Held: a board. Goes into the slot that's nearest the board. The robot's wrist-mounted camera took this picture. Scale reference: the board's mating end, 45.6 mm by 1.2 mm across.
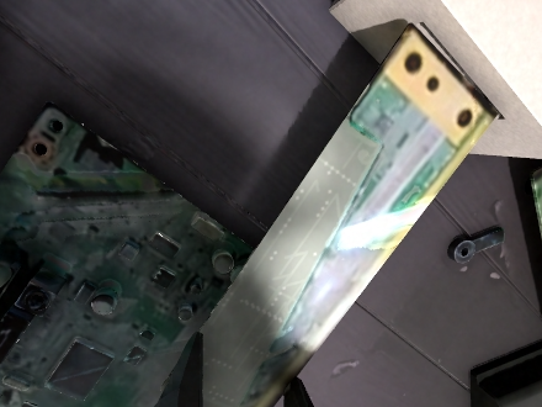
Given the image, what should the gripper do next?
Swing the board's rear end 4° toward the camera, pivoting on its leading end. Shift the board 2.5 mm right and 4.1 mm away from the camera. Then guide it straight in.
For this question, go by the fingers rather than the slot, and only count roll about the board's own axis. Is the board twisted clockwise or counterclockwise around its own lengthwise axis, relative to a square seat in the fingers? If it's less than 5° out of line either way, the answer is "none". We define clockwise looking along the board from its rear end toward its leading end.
none
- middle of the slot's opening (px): [463, 74]
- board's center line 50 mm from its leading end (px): [363, 198]
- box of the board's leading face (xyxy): [410, 21, 498, 111]
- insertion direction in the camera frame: [0.57, -0.82, -0.11]
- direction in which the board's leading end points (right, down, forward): [0.55, -0.82, -0.17]
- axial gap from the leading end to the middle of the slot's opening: 1.9 mm
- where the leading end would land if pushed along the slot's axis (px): [461, 64]
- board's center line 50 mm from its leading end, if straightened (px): [364, 197]
